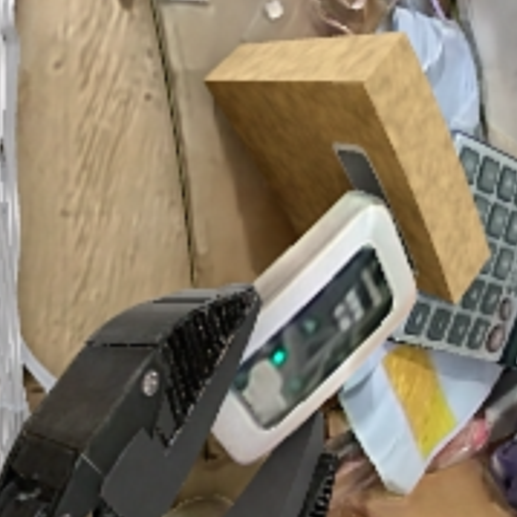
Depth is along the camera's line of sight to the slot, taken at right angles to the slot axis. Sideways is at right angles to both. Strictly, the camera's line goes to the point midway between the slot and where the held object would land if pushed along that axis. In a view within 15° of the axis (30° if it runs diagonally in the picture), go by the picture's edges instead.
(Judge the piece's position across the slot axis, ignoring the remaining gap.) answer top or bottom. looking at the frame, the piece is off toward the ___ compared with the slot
bottom
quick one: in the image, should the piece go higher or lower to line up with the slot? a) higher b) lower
a
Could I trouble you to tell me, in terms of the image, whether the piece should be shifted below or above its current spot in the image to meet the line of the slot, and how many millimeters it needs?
Above, 11 mm
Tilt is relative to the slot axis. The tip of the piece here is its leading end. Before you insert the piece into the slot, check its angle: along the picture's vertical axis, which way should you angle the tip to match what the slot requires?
Up
